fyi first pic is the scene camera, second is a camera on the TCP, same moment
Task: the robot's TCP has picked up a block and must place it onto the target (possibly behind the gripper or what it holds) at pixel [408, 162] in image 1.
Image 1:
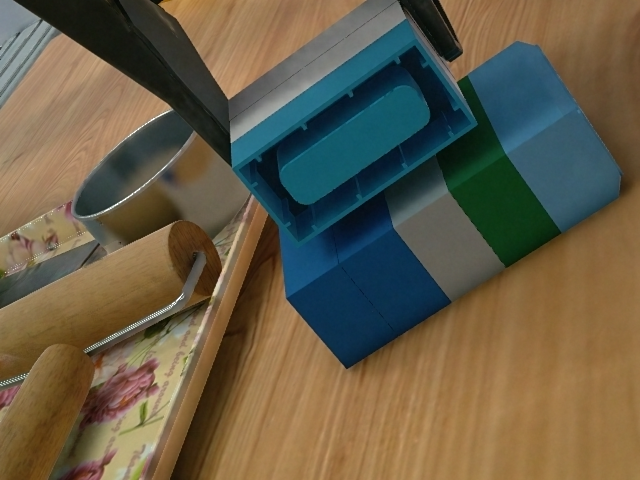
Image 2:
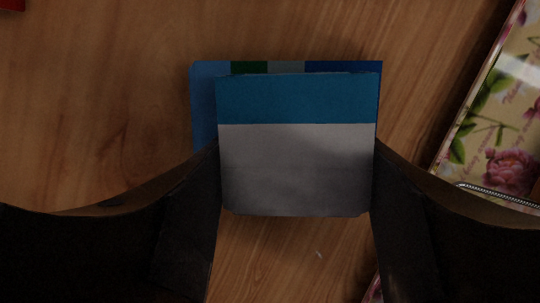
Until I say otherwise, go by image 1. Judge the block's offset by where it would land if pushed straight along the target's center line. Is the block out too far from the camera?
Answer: Yes
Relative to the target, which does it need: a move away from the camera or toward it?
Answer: toward
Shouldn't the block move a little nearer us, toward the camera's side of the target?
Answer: Yes
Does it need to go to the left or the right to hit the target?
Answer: right
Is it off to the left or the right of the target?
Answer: left
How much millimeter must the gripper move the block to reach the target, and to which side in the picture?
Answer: 5.7 mm to the right
